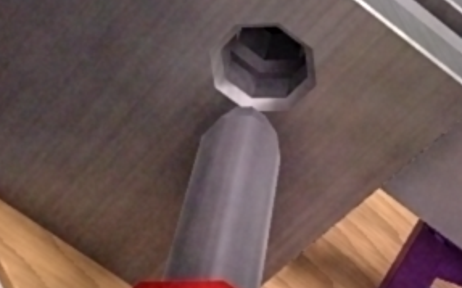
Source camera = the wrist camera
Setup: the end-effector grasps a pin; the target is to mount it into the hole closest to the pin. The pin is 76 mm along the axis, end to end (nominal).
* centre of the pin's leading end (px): (246, 121)
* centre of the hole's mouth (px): (263, 68)
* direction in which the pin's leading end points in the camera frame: [0.10, -0.46, 0.88]
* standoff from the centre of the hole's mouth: 0.13 cm
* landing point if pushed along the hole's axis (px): (248, 114)
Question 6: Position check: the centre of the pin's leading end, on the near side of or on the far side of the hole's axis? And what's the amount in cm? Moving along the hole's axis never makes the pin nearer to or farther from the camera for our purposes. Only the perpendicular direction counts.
far side, 0.65 cm
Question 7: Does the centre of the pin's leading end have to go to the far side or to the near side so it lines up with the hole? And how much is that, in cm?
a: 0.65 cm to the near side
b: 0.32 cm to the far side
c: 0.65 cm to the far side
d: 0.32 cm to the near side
a
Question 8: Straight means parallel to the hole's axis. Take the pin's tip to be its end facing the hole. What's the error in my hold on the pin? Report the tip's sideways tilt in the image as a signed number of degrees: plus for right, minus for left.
-2°
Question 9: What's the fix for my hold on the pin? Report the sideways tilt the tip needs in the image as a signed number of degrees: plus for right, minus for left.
2°
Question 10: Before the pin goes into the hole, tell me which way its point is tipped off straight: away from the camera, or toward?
Away
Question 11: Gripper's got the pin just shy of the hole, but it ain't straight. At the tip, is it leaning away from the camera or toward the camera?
Away
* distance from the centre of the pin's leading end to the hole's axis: 0.65 cm
